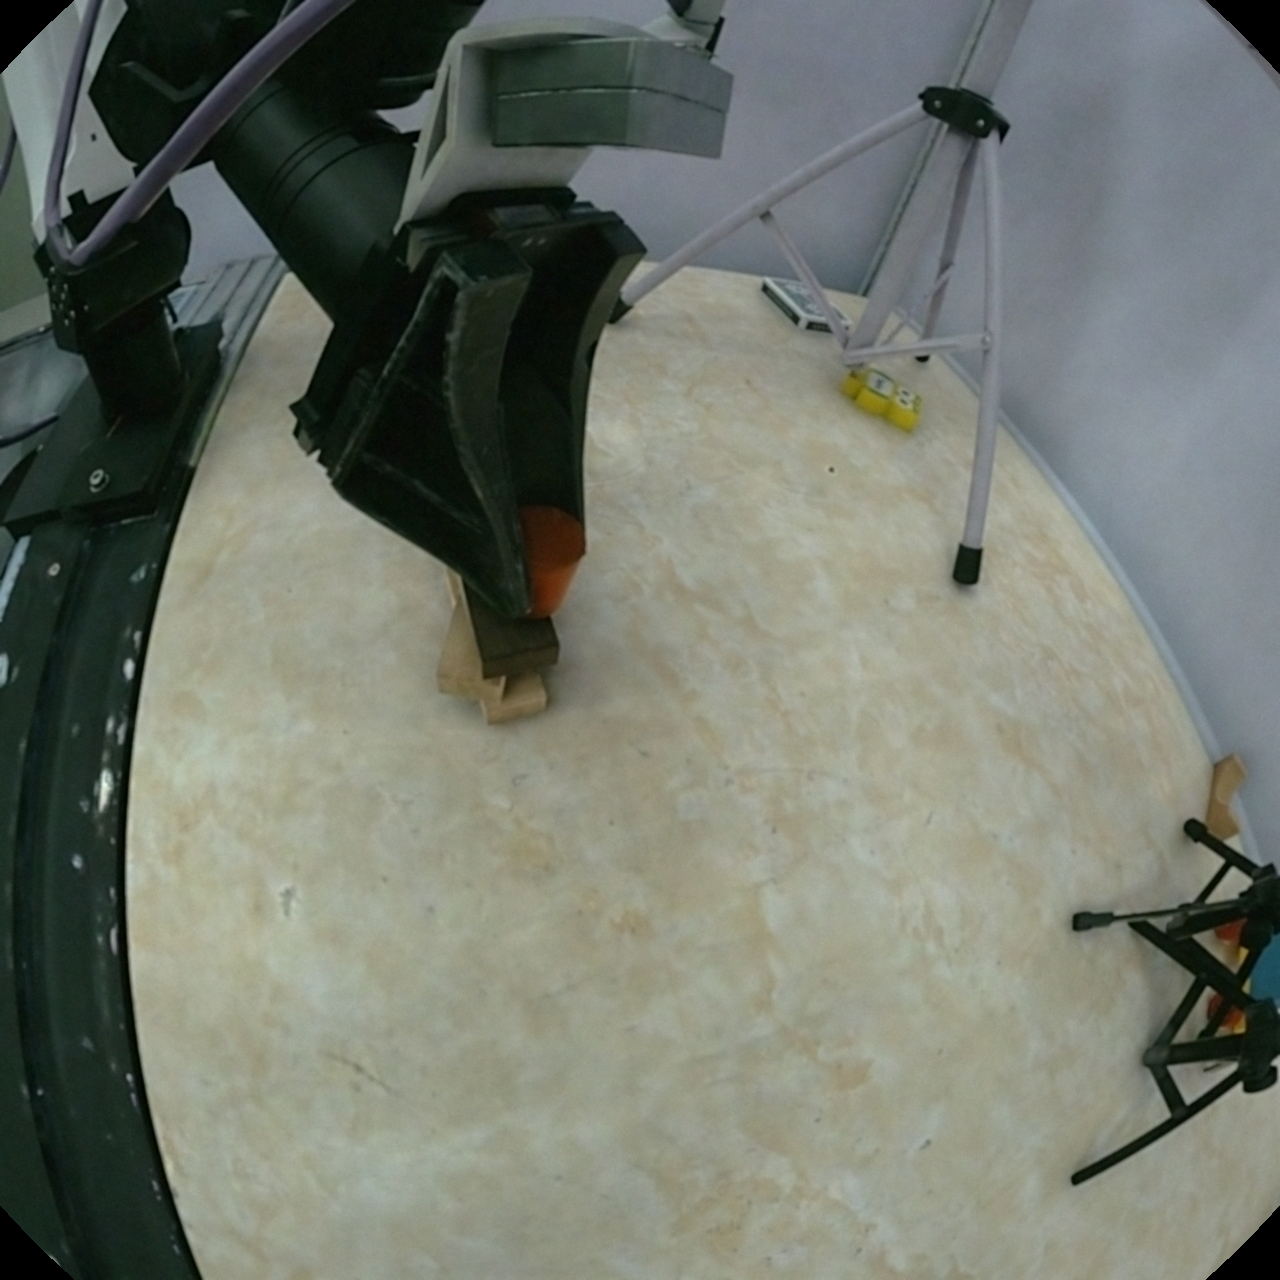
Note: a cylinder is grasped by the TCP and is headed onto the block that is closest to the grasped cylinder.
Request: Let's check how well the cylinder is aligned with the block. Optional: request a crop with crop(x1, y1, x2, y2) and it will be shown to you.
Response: crop(390, 520, 670, 800)
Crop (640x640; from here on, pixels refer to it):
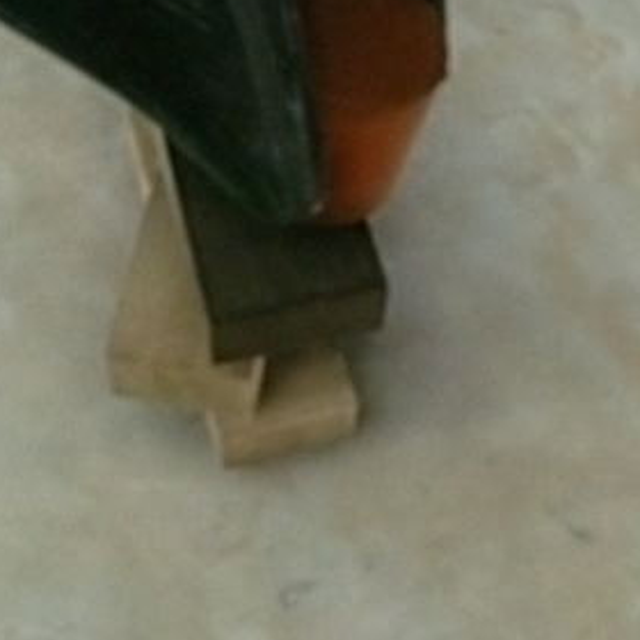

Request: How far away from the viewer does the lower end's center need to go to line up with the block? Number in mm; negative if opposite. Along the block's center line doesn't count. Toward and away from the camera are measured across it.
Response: 2.1

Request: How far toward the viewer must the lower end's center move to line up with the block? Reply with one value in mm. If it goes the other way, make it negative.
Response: -2.1

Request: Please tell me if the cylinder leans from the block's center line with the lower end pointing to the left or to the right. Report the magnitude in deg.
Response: left, 9 degrees

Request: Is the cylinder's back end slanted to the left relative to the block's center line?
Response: no

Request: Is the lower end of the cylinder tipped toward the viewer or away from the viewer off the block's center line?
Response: toward

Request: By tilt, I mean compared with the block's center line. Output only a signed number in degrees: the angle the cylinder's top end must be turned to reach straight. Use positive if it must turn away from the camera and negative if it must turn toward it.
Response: -2
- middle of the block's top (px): [257, 156]
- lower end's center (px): [316, 153]
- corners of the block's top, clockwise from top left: [139, 41], [301, 14], [392, 286], [207, 326]
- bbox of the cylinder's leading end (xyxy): [228, 86, 403, 226]
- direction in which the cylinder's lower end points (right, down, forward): [-0.34, 0.55, 0.76]
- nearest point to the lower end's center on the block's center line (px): [257, 141]
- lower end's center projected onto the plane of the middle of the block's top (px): [315, 168]
